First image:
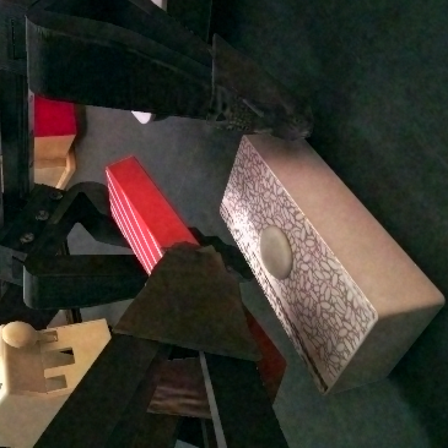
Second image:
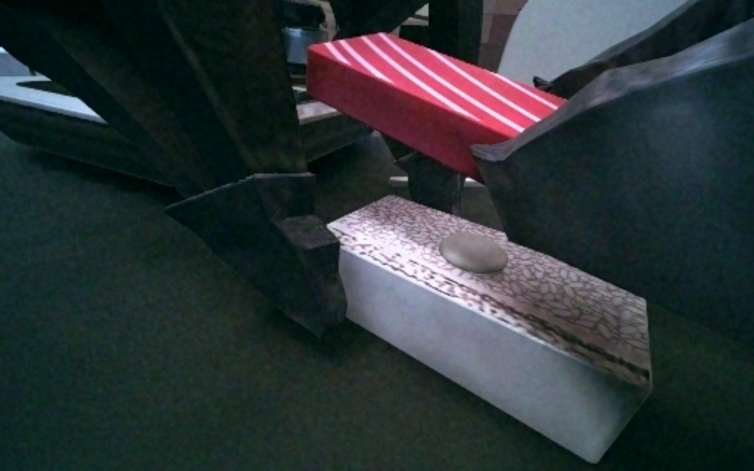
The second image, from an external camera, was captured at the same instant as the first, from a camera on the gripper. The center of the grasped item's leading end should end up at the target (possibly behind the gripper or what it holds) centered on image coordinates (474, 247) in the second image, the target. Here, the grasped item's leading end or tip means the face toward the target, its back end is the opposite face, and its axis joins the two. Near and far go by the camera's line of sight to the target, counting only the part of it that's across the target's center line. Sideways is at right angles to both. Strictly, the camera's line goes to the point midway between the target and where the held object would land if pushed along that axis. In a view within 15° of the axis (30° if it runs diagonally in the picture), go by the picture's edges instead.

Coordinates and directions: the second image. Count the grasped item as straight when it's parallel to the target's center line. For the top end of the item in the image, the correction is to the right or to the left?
left

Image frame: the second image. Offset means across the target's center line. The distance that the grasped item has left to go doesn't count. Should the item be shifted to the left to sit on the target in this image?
No

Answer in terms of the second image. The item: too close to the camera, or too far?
Too close

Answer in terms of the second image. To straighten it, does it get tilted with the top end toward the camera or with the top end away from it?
Top away

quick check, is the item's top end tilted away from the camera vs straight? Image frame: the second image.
no

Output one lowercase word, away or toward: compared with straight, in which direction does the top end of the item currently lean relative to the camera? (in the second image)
toward
